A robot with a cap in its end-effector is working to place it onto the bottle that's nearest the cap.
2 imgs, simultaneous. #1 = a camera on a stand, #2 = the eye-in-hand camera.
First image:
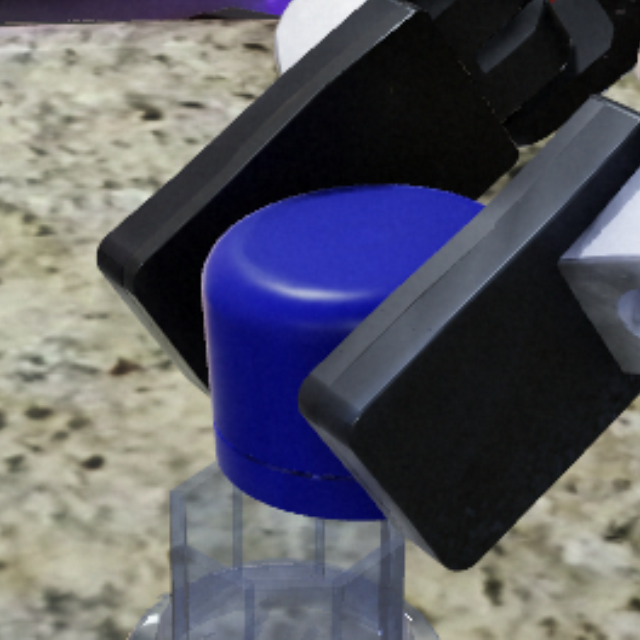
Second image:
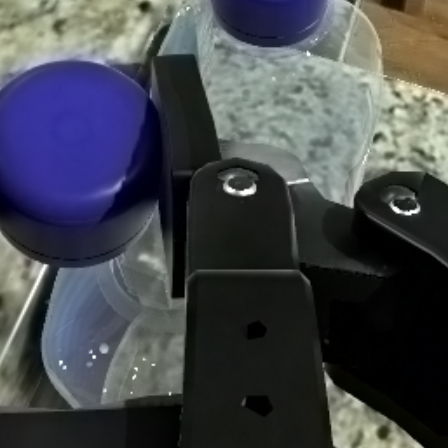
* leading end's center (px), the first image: (377, 443)
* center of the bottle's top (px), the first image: (286, 514)
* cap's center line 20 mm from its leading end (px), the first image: (363, 241)
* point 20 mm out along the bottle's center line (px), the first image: (290, 343)
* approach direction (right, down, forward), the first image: [-0.01, 0.87, 0.49]
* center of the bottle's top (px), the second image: (165, 221)
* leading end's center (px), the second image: (72, 189)
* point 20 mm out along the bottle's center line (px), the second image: (155, 172)
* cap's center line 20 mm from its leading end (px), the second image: (71, 130)
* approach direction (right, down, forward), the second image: [0.21, 0.44, 0.87]
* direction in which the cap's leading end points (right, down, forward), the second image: [0.04, 0.45, 0.89]
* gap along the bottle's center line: 17.7 mm
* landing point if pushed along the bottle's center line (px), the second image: (89, 230)
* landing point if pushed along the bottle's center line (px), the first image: (371, 597)
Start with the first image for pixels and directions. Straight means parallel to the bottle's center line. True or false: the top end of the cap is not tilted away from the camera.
False
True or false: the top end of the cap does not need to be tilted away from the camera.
True
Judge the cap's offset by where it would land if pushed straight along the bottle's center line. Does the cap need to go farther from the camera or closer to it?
Farther from the camera, by 12.2 mm.
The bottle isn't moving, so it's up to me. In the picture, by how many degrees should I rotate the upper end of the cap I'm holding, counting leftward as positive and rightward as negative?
-5°
